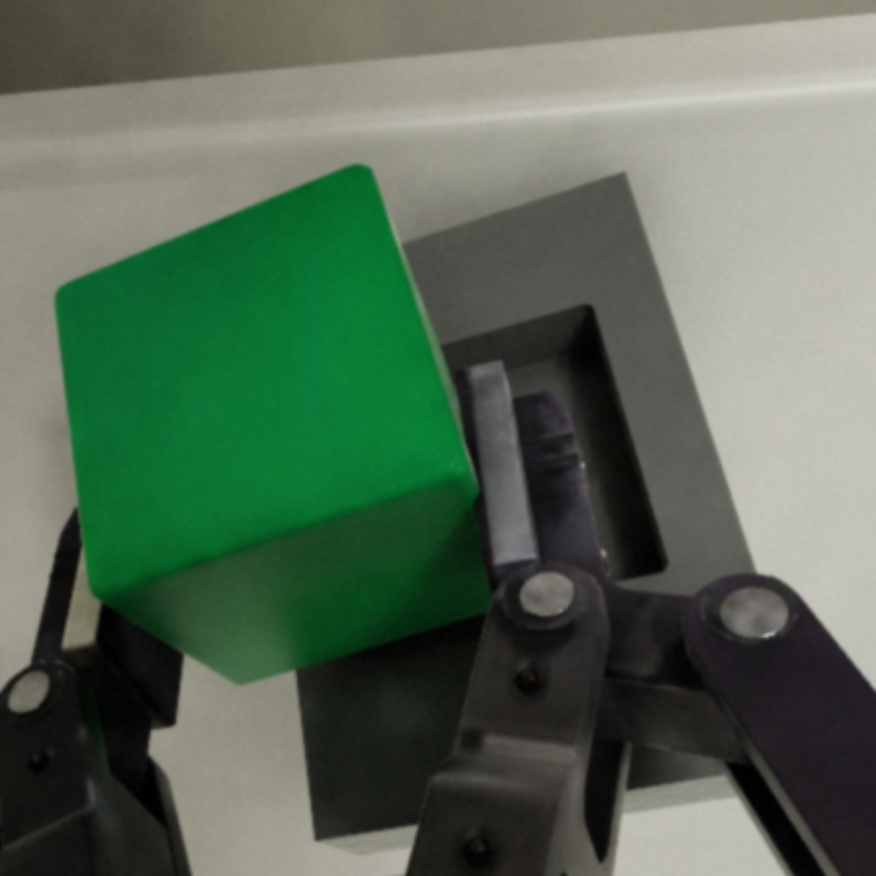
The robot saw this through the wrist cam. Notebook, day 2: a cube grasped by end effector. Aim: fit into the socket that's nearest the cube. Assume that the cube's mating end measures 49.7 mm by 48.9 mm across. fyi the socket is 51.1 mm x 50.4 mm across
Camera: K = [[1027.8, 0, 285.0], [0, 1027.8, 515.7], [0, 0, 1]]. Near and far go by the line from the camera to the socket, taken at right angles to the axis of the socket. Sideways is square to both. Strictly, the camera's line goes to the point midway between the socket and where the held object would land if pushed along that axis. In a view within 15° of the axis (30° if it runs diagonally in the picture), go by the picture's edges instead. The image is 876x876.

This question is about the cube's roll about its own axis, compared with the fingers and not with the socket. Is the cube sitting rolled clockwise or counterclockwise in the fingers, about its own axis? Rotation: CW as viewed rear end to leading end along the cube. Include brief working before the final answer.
Across its leading end, its midline runs from (210, 557) to (480, 466)
Square in the fingers, that would run from (209, 542) to (484, 481)
So it's rolled about 7° counterclockwise
=> Counterclockwise
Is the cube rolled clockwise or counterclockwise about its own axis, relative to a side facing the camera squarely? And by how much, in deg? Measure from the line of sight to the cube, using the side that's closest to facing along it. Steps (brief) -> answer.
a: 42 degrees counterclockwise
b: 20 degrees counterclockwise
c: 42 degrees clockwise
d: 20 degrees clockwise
Across its leading end, its midline runs from (210, 557) to (480, 466)
Square to the camera, that would run from (226, 598) to (457, 426)
So it's rolled about 20° clockwise
=> d
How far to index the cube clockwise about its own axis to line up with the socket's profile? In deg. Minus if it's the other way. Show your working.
Across its leading end, its midline runs from (210, 557) to (480, 466)
Matched to the socket, that would run from (209, 545) to (483, 478)
So it's rolled about 5° counterclockwise
=> 5
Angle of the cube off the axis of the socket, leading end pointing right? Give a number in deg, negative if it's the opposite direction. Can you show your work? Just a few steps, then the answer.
Leading end at (341, 513)
30 mm back along its center line: (282, 434)
If it were straight, that would be at (279, 435)
The difference has a component of 3.3 px right
At about 6.91 px/mm, that's 3.3 / 6.91 = 0.5 mm
Its rear end leans asin(0.5 / 30) = 1° that way, so its leading end points left
=> -1
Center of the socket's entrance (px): (477, 465)
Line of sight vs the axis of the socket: 27 degrees
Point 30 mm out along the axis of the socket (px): (439, 379)
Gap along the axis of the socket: 5.6 mm
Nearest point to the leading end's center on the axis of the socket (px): (471, 451)
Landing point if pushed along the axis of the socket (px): (351, 525)
